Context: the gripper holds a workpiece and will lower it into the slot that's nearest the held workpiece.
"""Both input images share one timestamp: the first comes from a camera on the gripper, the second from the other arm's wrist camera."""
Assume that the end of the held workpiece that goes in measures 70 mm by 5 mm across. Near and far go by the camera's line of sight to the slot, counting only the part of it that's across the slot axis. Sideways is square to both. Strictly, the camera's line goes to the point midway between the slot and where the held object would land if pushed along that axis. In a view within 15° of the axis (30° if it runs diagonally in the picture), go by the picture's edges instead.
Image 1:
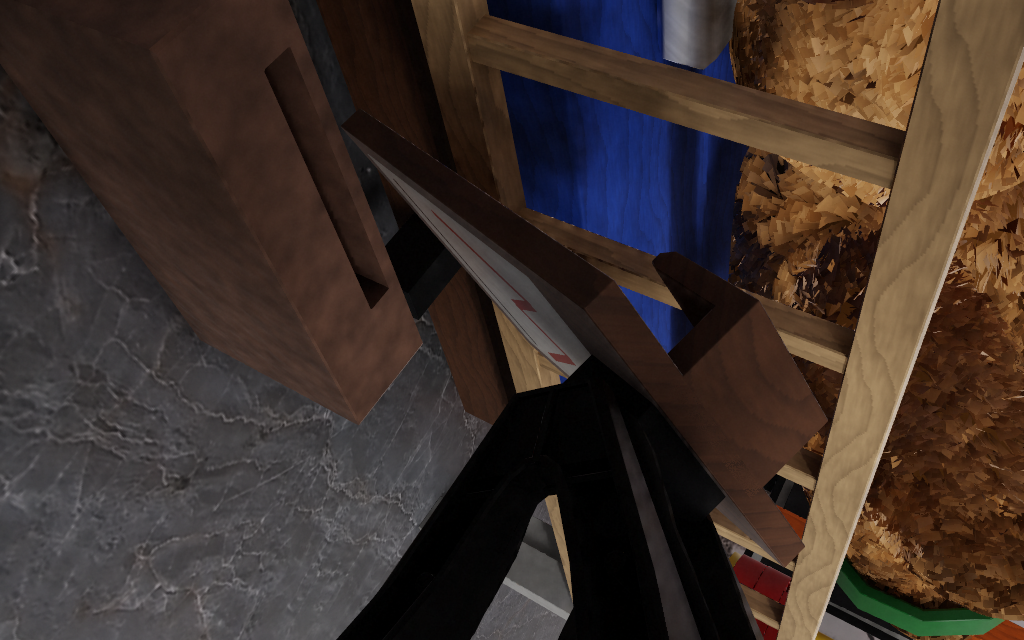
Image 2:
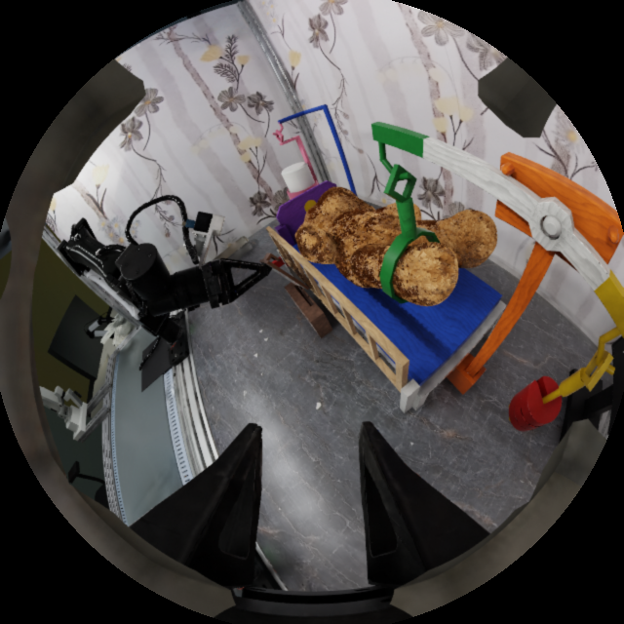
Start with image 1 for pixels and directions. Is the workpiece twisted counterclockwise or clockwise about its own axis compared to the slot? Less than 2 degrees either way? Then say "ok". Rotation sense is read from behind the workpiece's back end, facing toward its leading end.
Counterclockwise
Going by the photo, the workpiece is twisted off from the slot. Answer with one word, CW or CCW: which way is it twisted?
CCW
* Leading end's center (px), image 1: (454, 239)
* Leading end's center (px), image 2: (301, 285)
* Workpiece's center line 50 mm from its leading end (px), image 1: (585, 344)
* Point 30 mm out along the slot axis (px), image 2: (297, 284)
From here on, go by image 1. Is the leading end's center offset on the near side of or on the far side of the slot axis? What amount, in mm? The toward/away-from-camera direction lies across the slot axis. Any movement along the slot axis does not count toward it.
Far side, 7 mm
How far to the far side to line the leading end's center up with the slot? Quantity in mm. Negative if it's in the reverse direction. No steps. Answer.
-7
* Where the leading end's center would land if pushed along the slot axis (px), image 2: (306, 294)
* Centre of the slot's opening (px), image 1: (336, 196)
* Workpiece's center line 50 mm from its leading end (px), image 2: (279, 271)
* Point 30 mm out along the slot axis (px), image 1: (450, 243)
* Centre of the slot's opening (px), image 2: (303, 294)
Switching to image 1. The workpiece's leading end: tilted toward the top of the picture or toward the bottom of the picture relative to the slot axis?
Up
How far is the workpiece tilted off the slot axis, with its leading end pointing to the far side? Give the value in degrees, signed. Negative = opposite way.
+28
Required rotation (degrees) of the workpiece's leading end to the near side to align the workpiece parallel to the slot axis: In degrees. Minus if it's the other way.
+28
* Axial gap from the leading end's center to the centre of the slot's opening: 26 mm
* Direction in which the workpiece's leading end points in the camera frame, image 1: [-0.48, -0.41, 0.78]
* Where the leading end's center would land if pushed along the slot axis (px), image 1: (356, 199)
